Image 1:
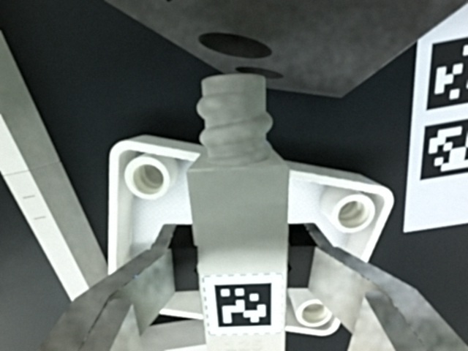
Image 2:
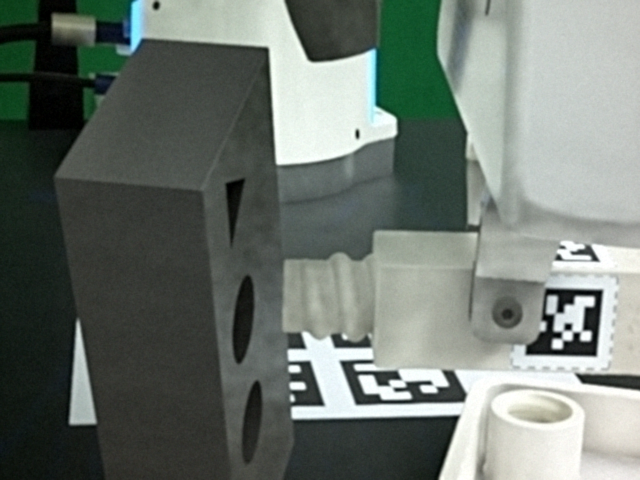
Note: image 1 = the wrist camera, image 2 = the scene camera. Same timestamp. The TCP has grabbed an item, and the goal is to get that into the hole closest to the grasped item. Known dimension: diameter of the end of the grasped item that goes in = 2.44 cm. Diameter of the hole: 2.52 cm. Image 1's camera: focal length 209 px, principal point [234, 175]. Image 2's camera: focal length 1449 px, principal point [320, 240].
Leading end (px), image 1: [233, 79]
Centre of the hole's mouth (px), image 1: [235, 47]
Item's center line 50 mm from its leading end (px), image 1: [239, 220]
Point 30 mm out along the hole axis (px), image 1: [222, 136]
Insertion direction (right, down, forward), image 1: [0.16, -0.94, -0.29]
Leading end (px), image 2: [283, 295]
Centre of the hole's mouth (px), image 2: [243, 319]
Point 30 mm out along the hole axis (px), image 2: [349, 330]
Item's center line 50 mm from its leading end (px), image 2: [463, 300]
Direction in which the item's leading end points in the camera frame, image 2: [-1.00, -0.03, -0.02]
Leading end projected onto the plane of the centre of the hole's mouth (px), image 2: [245, 291]
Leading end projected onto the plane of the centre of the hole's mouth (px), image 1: [239, 40]

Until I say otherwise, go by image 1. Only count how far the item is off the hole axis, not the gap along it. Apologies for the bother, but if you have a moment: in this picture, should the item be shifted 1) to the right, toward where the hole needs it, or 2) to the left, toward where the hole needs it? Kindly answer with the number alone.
2

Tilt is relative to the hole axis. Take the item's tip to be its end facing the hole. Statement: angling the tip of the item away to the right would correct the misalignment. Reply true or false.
true

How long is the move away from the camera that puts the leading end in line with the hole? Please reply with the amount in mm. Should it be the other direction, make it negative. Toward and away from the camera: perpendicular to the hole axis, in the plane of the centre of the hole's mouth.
+8

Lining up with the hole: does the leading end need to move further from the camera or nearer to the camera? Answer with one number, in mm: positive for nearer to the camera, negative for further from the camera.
-8

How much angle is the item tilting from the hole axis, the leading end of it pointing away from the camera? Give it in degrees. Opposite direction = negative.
+1

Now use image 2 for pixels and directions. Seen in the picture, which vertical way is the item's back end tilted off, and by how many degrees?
Up, 5°
